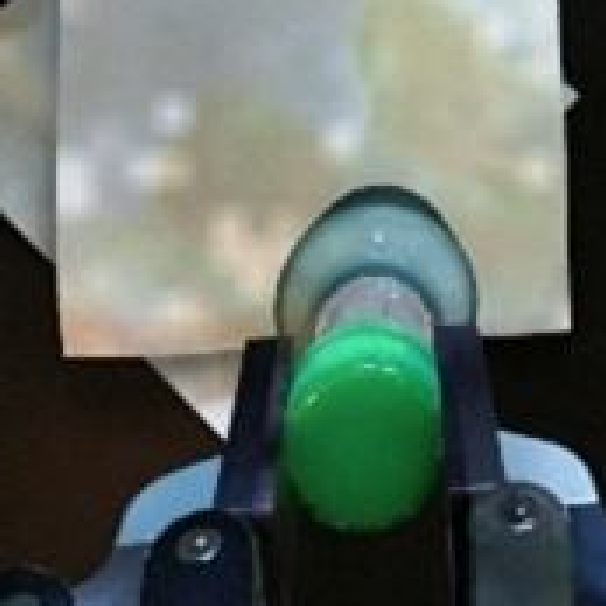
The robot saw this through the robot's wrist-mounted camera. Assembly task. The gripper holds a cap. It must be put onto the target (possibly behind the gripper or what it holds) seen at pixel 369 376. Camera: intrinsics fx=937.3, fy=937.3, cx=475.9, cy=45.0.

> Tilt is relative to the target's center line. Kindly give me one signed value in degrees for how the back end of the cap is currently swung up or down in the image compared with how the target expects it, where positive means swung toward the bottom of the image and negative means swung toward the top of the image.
+7°

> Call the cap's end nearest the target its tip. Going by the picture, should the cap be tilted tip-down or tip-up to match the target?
tip-down

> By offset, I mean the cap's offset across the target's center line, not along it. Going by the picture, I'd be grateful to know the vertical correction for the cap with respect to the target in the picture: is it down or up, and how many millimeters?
Up, 2.4 mm

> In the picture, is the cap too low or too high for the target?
It's too low in the picture.
